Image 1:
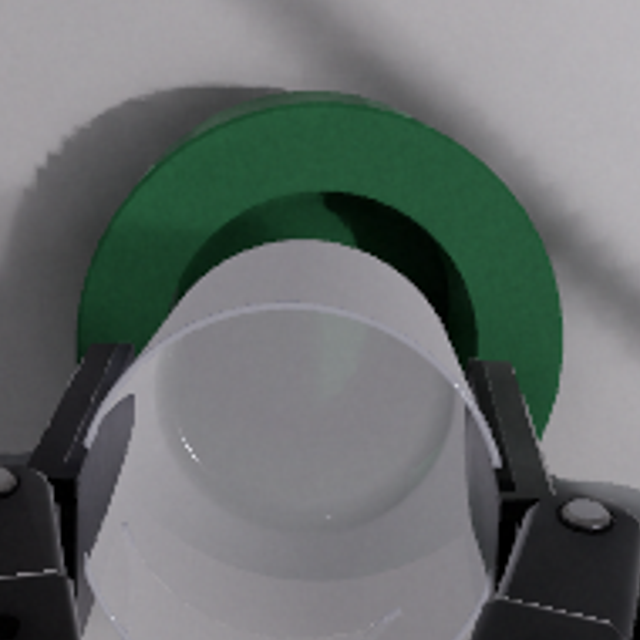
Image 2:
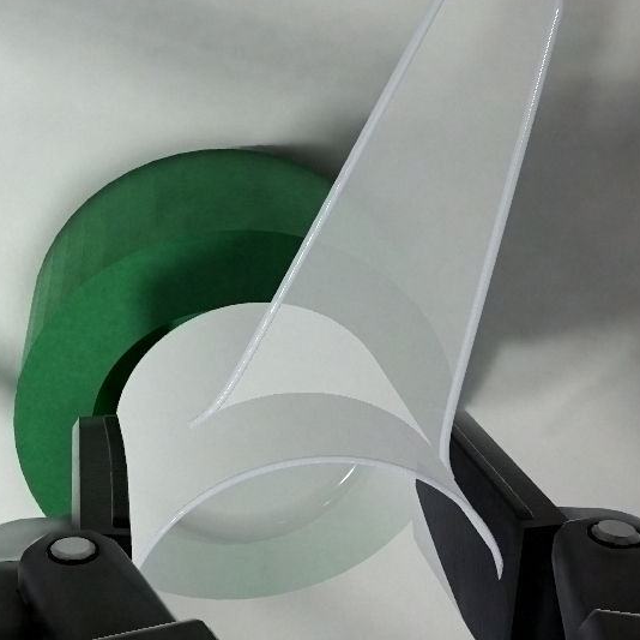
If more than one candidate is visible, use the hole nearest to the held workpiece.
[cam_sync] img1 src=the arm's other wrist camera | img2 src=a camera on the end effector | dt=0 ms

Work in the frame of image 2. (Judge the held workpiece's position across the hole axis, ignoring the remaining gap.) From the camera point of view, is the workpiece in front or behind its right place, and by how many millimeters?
In front, 4.3 mm
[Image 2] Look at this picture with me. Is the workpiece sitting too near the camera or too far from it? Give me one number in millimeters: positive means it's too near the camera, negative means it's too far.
+4.3 mm
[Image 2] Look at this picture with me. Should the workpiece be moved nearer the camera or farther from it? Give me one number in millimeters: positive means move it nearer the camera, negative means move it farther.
-4.3 mm
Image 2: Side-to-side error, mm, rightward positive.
3.2 mm
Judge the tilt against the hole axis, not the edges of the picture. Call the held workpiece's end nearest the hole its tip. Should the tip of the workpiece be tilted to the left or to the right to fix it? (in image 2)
The tip should be tilted to the right.
